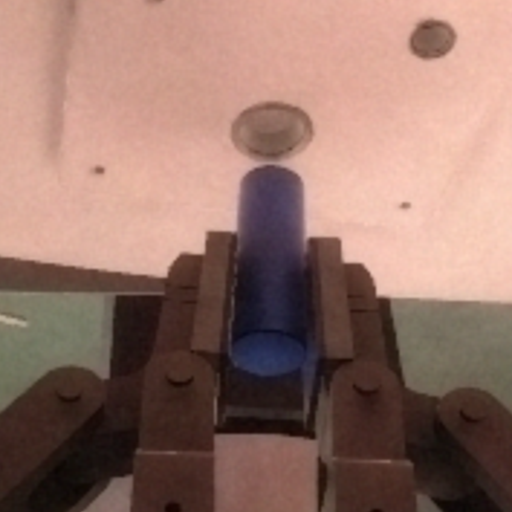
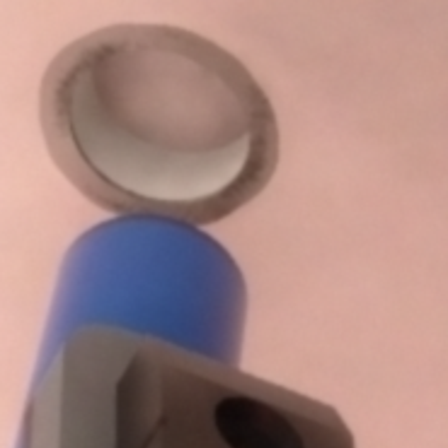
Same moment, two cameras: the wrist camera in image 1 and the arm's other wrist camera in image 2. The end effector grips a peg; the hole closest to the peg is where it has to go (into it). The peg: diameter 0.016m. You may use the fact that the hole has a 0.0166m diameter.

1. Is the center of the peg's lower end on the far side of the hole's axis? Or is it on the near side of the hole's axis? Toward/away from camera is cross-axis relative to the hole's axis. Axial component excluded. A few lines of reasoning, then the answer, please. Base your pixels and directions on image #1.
Image #1: leading end at (271, 188), hole at (272, 132)
Image #2: leading end at (151, 291), hole at (158, 128)
Let g be the gap along the axis, d the offset away from image #1's camera, and s the offset to the right in image #1
s ≈ -1.2 mm
In image #1 it looks 13.4 mm out along the axis: 0.7 g + 0.72 d = 13.4
In image #2 it looks 4.4 mm across the axis (right is positive): -1.0 d = 4.4
Solving: g = 23.7 mm, d = -4.4 mm
So: near side
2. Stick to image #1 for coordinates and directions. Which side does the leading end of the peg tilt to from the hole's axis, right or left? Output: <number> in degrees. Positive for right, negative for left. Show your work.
Leading end at (271, 188)
30 mm back along its center line: (269, 282)
If it were straight, that would be at (279, 289)
The difference has a component of 9.5 px left
At about 4.62 px/mm, that's 9.5 / 4.62 = 2.1 mm
Its tail end leans asin(2.1 / 30) = 4° that way, so its leading end points right
So: 4
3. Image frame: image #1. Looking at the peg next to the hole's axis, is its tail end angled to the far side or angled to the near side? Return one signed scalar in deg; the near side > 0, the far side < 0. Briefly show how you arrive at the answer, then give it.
If it were straight, the peg would be seen about 48° from end-on
It's seen about 43° from end-on
Its tail end leans 48 - 43 = 5° to the near side, so its leading end points to the far side
So: 5
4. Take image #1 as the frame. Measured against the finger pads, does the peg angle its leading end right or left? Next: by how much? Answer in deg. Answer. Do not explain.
0°
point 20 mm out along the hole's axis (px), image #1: (276, 188)
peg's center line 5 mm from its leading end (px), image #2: (145, 327)
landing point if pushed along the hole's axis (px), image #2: (207, 136)
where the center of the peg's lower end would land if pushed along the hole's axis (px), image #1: (266, 121)
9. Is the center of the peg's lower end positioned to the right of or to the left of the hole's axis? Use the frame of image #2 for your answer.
right
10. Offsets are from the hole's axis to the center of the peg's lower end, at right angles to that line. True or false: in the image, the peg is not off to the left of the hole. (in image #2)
True
